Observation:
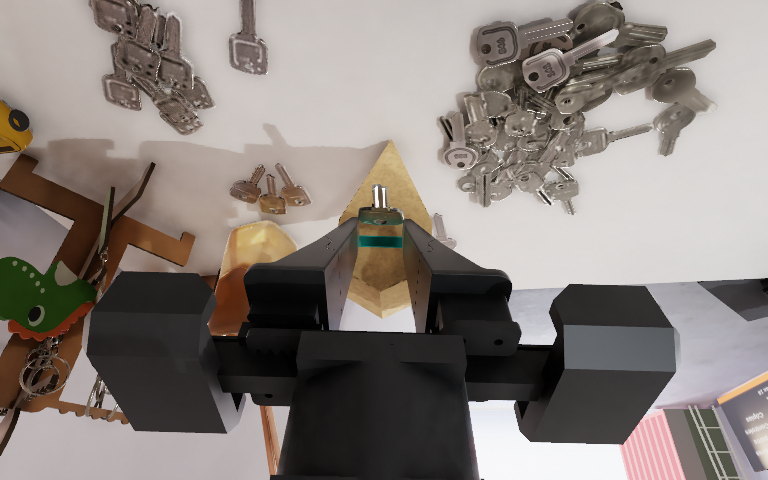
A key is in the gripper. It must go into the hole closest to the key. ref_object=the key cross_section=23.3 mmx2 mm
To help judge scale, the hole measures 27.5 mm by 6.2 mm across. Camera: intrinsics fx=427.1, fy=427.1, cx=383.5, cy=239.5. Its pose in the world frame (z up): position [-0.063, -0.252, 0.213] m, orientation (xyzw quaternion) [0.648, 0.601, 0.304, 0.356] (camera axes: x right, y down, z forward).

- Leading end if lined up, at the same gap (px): (382, 227)
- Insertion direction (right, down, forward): [0.04, 0.56, 0.83]
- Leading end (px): (381, 223)
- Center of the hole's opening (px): (383, 241)
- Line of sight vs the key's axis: 20°
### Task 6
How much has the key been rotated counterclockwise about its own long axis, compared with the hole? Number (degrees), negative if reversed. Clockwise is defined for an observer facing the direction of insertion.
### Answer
0
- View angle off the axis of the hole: 34°
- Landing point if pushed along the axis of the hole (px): (382, 238)
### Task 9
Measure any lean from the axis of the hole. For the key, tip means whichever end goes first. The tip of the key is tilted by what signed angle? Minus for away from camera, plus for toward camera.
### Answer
-16°
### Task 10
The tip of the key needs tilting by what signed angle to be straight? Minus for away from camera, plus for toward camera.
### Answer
+16°
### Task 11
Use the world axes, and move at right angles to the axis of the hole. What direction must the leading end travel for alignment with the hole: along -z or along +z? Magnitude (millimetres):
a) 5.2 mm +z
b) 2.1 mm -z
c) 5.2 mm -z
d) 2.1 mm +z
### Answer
d
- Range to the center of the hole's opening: 23.4 cm
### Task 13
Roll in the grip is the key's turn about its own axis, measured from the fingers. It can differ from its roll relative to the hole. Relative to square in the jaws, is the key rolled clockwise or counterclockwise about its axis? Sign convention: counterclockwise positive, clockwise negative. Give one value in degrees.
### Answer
-2
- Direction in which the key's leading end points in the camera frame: [0.02, 0.31, 0.95]
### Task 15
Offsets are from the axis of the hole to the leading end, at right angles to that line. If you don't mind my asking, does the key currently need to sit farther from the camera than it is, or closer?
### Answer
closer
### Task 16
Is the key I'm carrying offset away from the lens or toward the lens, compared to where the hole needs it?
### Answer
It's offset away from the lens.
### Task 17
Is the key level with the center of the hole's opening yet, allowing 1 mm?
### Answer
No
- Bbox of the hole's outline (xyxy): [358, 236, 408, 247]
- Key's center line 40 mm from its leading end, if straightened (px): (377, 170)
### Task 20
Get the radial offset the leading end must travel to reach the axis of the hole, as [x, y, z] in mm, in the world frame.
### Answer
[0.0, 0.4, 2.1]
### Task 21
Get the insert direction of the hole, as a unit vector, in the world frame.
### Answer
[1.00, -0.05, 0.00]
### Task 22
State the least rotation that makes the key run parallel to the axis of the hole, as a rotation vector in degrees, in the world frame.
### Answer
[-1, -16, 1]
